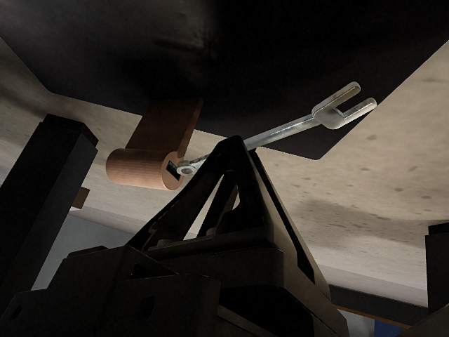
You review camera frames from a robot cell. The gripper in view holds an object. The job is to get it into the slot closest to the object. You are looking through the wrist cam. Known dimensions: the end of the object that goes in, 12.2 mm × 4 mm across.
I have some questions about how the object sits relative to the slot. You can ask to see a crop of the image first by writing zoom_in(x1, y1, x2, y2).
zoom_in(130, 140, 230, 240)
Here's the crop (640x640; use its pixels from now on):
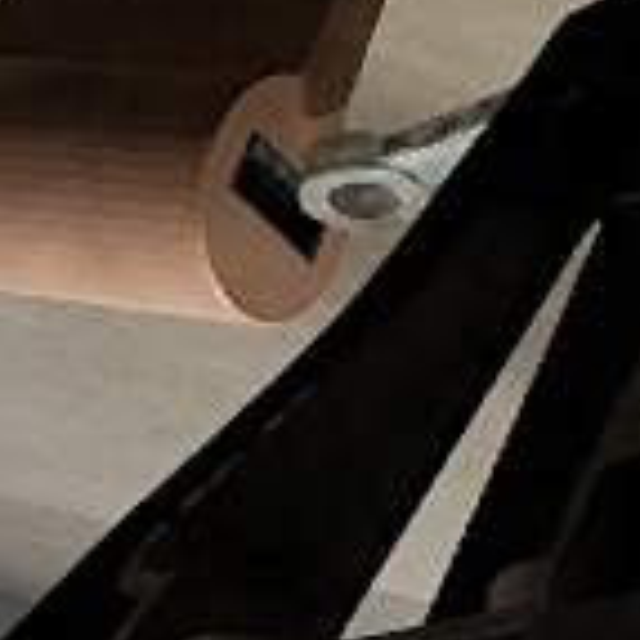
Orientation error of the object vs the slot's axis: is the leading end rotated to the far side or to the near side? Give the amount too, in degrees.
Far side, 6 deg
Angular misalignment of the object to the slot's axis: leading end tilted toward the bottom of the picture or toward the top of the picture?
Down
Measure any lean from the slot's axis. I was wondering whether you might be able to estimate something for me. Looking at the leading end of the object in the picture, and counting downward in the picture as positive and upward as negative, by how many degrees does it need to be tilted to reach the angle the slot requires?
-20°
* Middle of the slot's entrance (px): (283, 198)
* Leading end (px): (317, 201)
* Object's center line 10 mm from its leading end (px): (396, 171)
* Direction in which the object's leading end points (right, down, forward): [-0.83, 0.29, 0.48]
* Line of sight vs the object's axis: 52 deg
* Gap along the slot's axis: 4 mm
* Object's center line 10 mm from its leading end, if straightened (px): (404, 209)
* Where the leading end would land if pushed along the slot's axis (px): (283, 198)
